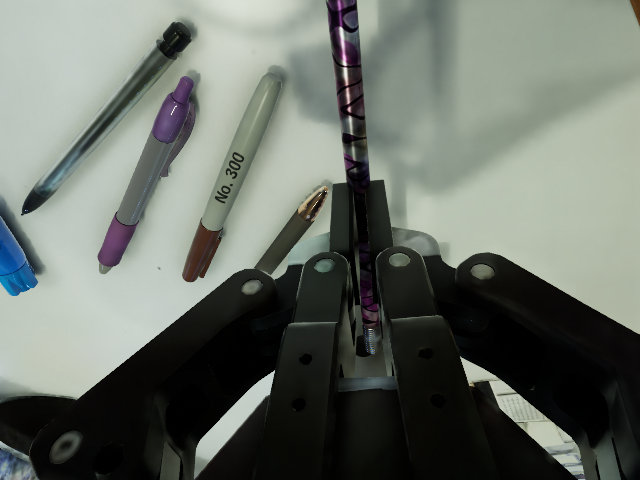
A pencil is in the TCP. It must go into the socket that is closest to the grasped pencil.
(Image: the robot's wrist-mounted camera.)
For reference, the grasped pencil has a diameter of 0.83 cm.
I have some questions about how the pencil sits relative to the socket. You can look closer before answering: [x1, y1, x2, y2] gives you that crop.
[340, 300, 440, 400]
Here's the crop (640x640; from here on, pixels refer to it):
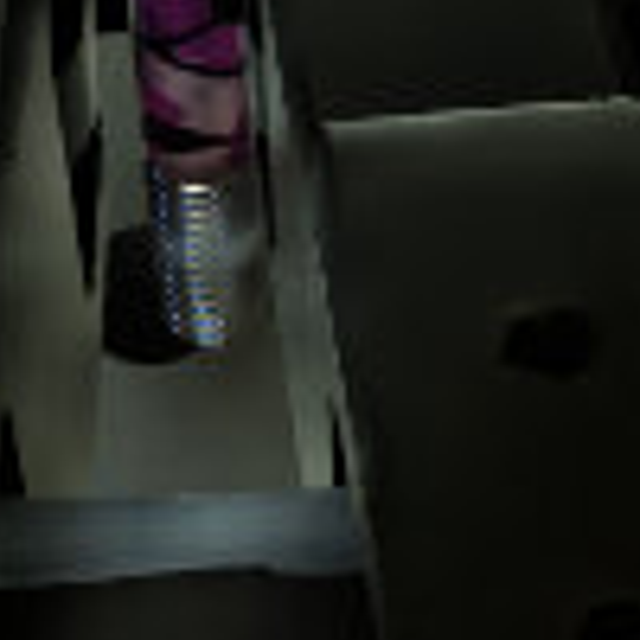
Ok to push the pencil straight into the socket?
No. Swing the pencil's tail end 5° closer to the camera, pivoting on its leading end. Shift the pencil 0.0047 m left and 0.0020 m farther from the camera. Then guide it straight in.
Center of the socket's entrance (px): (150,293)
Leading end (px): (217,308)
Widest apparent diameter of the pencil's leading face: 115 px
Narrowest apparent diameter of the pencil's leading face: 94 px
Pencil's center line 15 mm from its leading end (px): (204,175)
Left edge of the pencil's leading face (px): (160,313)
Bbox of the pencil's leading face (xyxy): [159, 262, 274, 356]
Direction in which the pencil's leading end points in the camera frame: [0.14, 0.78, 0.61]
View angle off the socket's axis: 32°
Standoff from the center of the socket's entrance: 0.0004 m
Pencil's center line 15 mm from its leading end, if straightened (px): (204,190)
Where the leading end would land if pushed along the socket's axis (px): (217,311)
